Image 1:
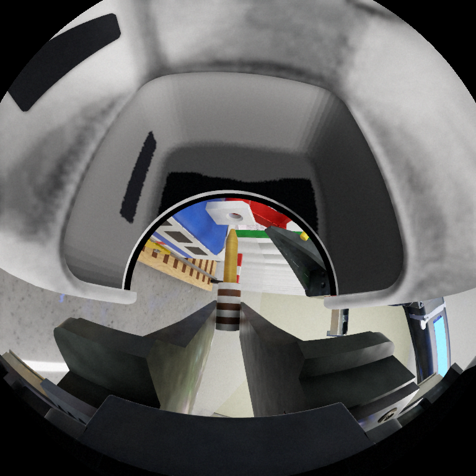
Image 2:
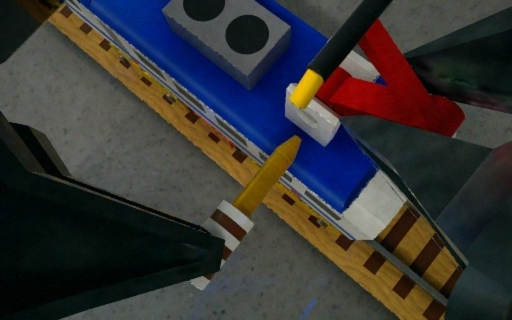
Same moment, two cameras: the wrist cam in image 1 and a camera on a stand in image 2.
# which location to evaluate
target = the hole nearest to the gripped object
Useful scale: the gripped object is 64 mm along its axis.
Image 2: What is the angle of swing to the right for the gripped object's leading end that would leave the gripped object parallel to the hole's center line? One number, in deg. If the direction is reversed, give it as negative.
+1
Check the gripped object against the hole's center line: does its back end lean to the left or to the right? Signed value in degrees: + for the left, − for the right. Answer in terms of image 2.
-1
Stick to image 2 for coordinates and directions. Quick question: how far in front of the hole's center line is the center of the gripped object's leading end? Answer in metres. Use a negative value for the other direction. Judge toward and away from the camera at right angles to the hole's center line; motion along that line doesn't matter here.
-0.0002
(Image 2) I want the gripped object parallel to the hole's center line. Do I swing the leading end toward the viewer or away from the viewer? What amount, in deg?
toward, 7°
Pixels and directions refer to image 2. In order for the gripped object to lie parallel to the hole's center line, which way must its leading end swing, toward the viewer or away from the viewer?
toward
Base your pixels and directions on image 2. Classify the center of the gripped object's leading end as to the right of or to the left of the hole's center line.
right
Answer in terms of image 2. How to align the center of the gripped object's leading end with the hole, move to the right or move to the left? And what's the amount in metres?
left, 0.0021 m
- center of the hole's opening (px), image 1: [234, 217]
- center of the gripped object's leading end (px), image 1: [232, 229]
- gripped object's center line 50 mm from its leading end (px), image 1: [228, 307]
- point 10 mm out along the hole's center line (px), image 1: [231, 230]
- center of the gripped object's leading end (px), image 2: [298, 138]
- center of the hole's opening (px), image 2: [307, 118]
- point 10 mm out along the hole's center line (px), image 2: [291, 137]
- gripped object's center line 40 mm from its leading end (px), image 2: [231, 221]
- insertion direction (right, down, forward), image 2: [0.65, -0.76, 0.10]
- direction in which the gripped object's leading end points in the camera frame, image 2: [0.62, -0.75, 0.23]
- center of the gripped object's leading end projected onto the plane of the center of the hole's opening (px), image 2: [312, 121]
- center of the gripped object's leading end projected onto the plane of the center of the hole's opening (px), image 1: [234, 218]
